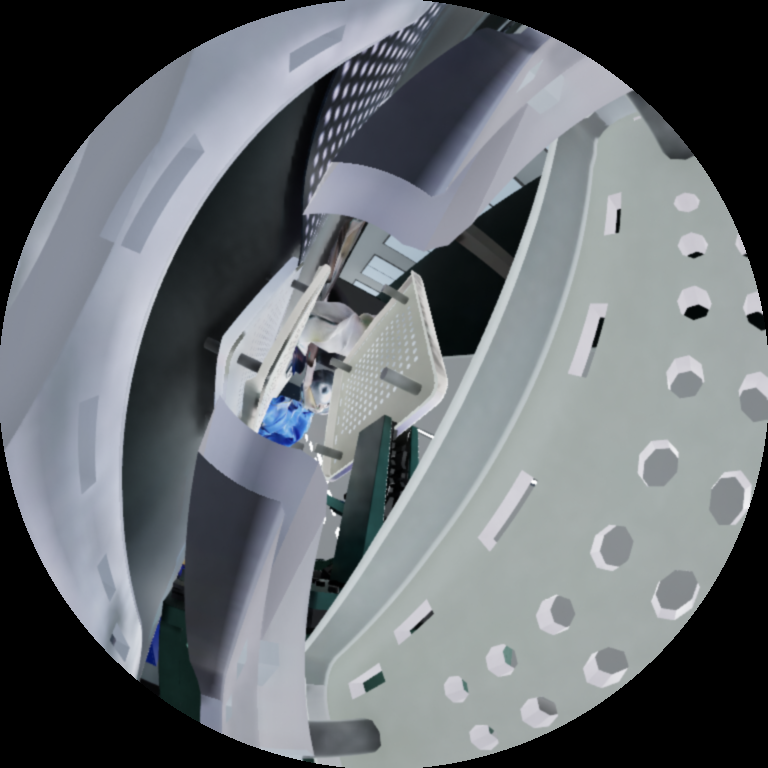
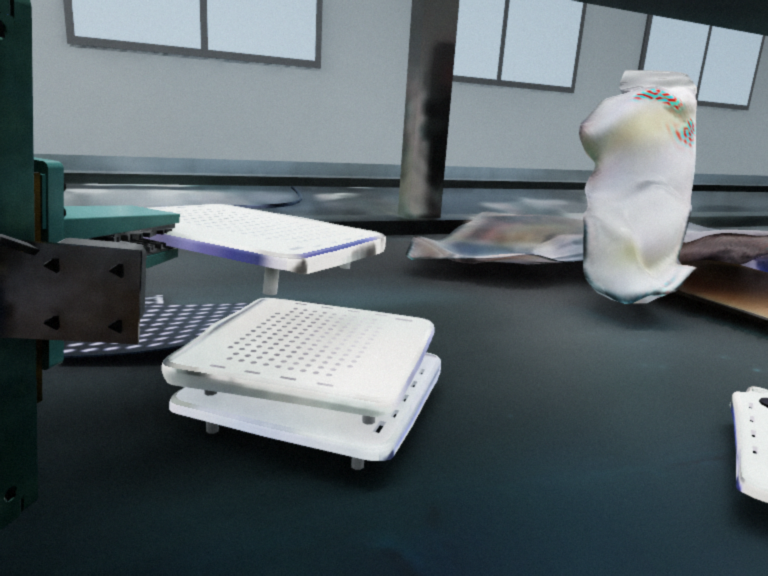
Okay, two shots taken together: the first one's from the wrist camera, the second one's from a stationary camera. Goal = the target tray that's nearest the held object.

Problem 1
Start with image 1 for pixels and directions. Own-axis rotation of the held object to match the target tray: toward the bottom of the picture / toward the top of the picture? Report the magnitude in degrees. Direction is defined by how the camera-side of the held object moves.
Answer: Down, 6°

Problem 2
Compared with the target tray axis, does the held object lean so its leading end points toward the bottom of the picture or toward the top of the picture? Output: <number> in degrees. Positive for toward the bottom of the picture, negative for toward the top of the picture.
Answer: 1

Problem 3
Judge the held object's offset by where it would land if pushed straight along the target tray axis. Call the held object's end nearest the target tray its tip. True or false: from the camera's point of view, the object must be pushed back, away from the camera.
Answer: True

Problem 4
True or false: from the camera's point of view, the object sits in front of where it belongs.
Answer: True

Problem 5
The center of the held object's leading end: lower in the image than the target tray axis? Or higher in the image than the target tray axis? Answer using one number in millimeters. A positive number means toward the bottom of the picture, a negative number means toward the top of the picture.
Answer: -17

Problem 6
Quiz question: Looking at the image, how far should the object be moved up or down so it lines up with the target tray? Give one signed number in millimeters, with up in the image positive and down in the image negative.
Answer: -17 mm

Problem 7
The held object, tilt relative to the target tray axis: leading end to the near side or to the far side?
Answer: Near side

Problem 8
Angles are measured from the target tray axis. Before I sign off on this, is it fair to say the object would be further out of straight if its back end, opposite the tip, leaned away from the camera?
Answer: Yes
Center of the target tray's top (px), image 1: (284, 362)
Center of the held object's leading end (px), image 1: (348, 364)
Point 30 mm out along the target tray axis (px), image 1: (320, 379)
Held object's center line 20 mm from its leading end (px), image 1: (375, 377)
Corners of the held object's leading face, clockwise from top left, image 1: (386, 282), (388, 374), (312, 453), (329, 360)
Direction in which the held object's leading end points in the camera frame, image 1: [-0.83, -0.38, -0.41]
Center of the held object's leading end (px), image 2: (244, 263)
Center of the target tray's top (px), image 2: (312, 337)
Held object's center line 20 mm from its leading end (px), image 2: (247, 226)
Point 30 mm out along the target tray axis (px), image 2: (314, 284)
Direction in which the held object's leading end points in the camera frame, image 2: [-0.14, 0.97, 0.22]
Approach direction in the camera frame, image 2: [-0.06, 0.96, 0.28]
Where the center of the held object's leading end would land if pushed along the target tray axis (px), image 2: (245, 333)
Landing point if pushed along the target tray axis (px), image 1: (293, 338)

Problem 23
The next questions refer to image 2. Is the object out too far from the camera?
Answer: Yes

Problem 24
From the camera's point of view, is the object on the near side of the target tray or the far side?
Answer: The far side.
